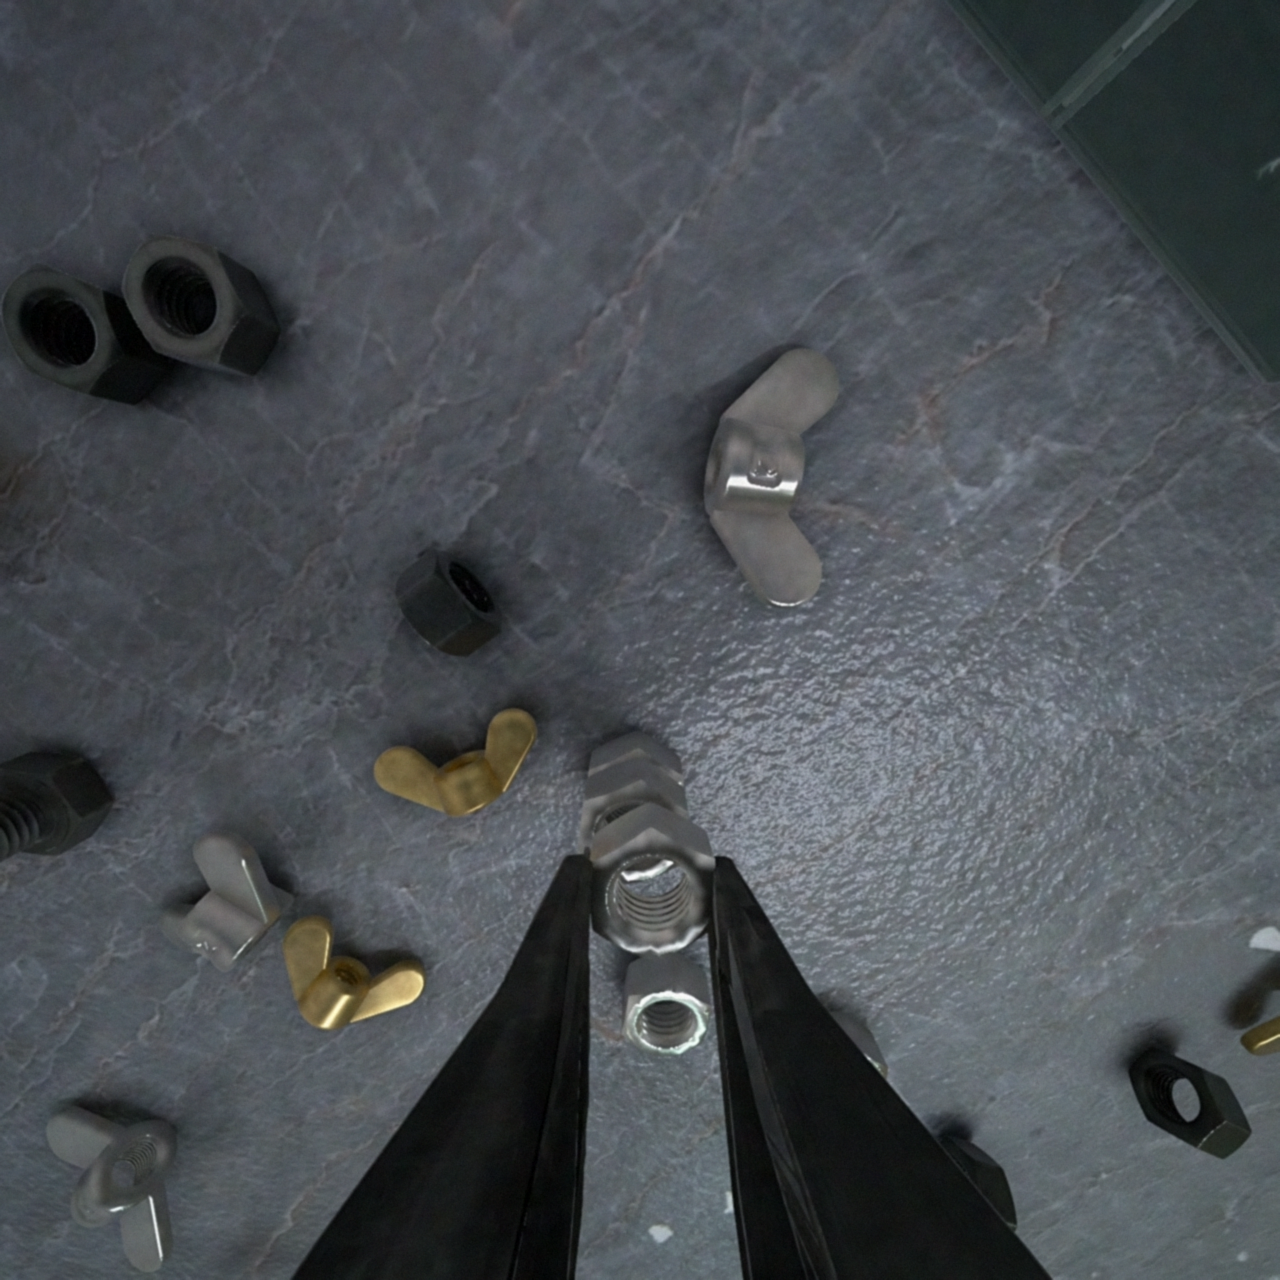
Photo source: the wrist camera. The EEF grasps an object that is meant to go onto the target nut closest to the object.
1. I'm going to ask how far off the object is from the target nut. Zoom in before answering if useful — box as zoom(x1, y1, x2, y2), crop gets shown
zoom(510, 740, 740, 970)
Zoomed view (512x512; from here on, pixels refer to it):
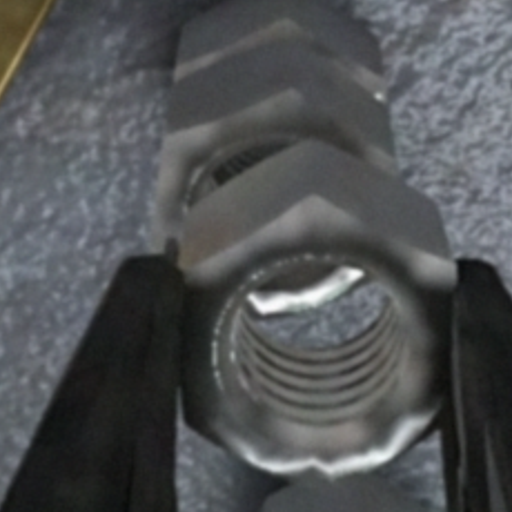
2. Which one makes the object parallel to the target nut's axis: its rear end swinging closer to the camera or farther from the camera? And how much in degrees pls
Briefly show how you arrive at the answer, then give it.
If it were straight, the object would be seen about 37° from end-on
It's seen about 31° from end-on
Its rear end leans 37 - 31 = 6° closer to the camera, so its leading end points farther from the camera
Answer: 6° farther
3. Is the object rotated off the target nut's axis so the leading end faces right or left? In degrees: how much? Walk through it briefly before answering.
Leading end at [314, 267]
10 mm back along its center line: [317, 333]
If it were straight, that would be at [318, 345]
The difference has a component of 0.5 px left
At about 11.68 px/mm, that's 0.5 / 11.68 = 0.0 mm
Its rear end leans asin(0.0 / 10) = 0° that way
Answer: 0°
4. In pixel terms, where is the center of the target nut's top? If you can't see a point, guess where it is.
[272, 216]
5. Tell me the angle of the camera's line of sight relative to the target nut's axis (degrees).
35
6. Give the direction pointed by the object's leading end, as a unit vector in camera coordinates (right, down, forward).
[-0.01, -0.12, 0.99]
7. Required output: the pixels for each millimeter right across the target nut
10.1
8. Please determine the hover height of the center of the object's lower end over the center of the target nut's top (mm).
5.4
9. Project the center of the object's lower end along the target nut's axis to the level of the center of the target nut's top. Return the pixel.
[312, 231]
